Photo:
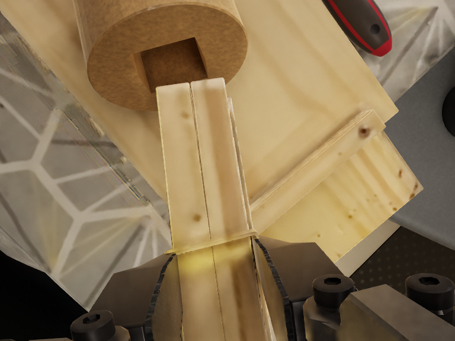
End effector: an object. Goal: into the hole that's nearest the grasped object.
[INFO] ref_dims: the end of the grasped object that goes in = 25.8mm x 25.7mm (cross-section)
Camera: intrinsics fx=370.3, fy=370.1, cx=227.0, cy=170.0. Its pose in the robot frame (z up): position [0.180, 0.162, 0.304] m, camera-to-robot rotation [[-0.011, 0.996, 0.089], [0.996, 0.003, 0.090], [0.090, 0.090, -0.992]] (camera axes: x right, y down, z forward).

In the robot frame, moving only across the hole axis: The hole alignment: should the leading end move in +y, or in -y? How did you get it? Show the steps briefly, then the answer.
Move right ≈ -5.3 mm, along [-0.30, 0.95, 0.02]
Move away from the camera ≈ 4.7 mm, along [0.41, 0.14, -0.90]
y: -5.3 × 0.95 + 4.7 × 0.14 = -4.4 mm
=> -y
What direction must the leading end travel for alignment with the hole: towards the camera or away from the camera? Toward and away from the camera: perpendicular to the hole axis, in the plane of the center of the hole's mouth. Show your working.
Leading end at (196, 99), hole at (172, 67)
Gap along the axis ≈ 20.3 mm
Pushed straight in, it lands at (182, 56)
Its miss has a component of 7.5 px towards the camera
Scale that way ≈ 1.6 px/mm
Offset = 7.5 / 1.6 = 4.7 mm
=> Away
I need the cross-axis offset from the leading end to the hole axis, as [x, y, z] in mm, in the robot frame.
[3.5, -4.4, -4.4]
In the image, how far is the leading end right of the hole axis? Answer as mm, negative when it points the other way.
5.3
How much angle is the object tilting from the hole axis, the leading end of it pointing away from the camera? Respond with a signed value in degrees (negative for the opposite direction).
0
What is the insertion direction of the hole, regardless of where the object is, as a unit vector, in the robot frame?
[-0.86, -0.26, -0.43]
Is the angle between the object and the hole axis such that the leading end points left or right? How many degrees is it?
Right, 8°
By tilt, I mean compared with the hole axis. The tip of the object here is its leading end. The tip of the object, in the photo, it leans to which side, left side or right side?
right
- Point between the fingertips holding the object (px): (218, 249)
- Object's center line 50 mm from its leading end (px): (215, 233)
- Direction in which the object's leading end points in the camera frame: [-0.15, -0.93, 0.33]
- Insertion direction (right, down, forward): [-0.29, -0.90, 0.33]
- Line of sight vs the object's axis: 60°
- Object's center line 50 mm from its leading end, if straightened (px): (236, 228)
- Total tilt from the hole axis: 8°
